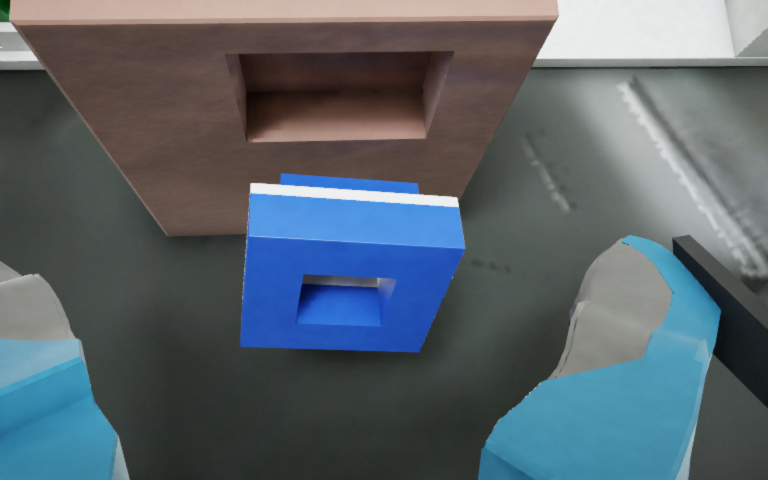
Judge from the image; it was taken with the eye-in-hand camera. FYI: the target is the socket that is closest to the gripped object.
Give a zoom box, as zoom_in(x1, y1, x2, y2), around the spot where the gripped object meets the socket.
zoom_in(60, 10, 460, 410)
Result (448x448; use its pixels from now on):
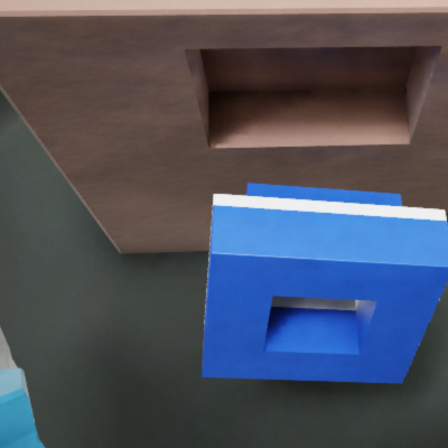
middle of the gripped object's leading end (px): (314, 235)
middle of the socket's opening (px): (312, 102)
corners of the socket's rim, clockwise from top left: (184, 49), (442, 45), (410, 143), (209, 148)
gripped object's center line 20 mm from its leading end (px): (317, 314)
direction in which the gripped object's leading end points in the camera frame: [-0.06, -0.80, 0.60]
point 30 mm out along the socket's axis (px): (318, 247)
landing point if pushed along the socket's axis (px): (310, 139)

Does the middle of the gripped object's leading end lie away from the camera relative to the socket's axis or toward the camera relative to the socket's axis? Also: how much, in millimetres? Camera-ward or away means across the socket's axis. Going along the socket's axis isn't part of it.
away, 18.6 mm

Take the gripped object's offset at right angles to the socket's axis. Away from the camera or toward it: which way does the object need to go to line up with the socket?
toward

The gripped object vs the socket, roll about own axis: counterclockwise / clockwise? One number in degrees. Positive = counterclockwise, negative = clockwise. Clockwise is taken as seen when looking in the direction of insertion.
-7

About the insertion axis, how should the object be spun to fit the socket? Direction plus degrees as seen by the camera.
CCW 7°

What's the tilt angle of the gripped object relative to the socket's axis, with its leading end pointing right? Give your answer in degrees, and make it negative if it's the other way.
0

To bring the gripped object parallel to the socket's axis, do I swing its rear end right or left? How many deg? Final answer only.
0 degrees

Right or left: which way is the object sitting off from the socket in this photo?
left

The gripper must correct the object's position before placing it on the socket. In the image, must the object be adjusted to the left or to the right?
To the right

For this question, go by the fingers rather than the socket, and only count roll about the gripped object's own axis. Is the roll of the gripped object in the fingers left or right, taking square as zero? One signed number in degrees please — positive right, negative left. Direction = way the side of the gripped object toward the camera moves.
+9

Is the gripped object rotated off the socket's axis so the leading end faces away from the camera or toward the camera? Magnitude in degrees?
away, 22 degrees
